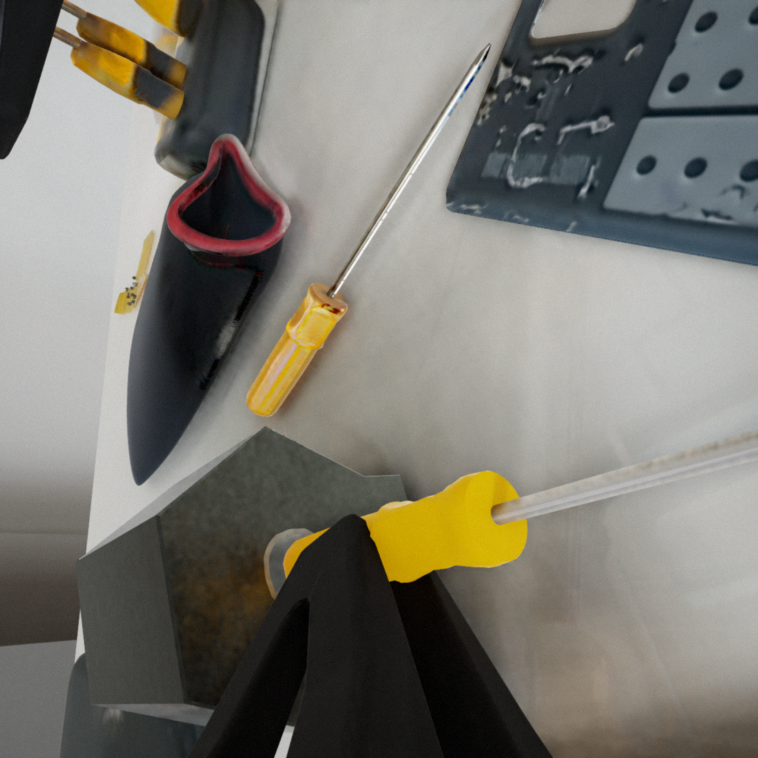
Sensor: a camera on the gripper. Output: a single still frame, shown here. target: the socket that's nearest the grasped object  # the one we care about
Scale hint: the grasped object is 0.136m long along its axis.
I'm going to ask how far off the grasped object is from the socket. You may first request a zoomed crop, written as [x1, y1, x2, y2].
[220, 430, 510, 720]
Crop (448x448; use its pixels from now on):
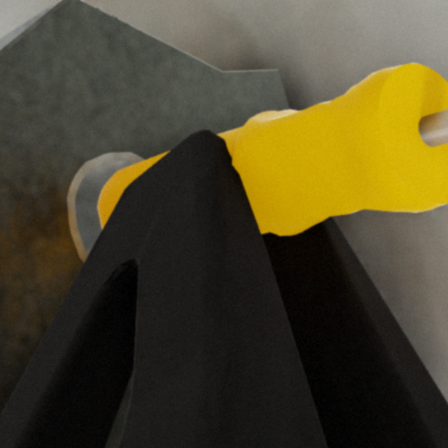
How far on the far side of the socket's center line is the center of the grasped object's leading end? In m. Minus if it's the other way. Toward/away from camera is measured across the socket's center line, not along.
0.0000
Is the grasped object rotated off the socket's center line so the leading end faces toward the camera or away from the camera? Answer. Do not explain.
Away
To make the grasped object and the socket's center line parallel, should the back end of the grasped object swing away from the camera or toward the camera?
Away
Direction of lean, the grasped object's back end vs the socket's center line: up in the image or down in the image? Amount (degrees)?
Down, 0.5 degrees
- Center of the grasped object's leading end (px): (129, 212)
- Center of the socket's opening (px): (121, 213)
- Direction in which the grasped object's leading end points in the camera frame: [-0.60, 0.38, 0.70]
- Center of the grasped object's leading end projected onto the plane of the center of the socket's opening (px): (121, 214)
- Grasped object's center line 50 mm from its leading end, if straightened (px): (439, 122)
